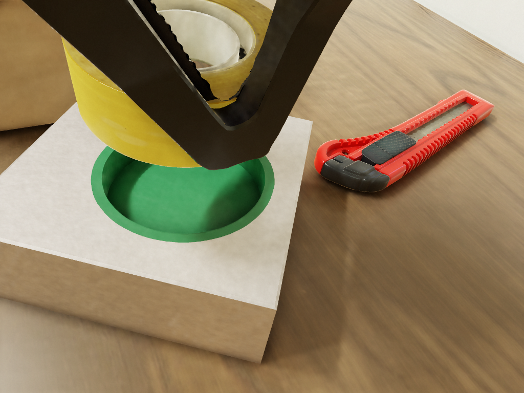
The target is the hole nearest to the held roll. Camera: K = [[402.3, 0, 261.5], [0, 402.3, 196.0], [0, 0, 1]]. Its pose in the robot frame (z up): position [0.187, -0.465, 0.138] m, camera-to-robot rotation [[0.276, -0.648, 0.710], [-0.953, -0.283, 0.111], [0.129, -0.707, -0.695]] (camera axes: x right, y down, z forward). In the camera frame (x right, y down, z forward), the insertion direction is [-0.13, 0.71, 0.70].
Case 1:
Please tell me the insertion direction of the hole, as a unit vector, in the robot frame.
[0.00, 0.00, -1.00]
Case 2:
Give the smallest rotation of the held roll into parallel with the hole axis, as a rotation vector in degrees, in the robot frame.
[-3, 6, 0]
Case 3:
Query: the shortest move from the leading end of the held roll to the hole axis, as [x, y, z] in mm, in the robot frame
[6.7, 2.4, 0.0]
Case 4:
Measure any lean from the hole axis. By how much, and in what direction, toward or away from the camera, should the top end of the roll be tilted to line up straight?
7° away from the camera
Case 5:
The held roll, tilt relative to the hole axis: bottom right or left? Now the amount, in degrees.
left, 1°
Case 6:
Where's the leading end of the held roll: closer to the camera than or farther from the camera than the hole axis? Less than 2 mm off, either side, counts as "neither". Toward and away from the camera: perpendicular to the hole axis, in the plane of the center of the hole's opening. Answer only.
closer
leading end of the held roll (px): (183, 95)
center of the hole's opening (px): (186, 171)
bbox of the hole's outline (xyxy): [102, 125, 264, 233]
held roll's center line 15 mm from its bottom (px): (184, 45)
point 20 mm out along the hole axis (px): (185, 124)
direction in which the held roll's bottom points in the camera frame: [-0.16, 0.62, 0.77]
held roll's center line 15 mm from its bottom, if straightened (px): (183, 42)
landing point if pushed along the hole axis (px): (184, 185)
